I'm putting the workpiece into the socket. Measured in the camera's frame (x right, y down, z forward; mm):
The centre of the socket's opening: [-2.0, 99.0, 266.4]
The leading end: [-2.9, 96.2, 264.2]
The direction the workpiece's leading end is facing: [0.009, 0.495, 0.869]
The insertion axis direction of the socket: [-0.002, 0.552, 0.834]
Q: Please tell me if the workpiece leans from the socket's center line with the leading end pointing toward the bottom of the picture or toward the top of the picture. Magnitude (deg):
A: 3.8 degrees up

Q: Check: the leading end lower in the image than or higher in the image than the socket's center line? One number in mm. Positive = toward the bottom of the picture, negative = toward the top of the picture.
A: -1.1

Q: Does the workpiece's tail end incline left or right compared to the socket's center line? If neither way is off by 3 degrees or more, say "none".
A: none

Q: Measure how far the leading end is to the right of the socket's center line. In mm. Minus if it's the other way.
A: -0.9
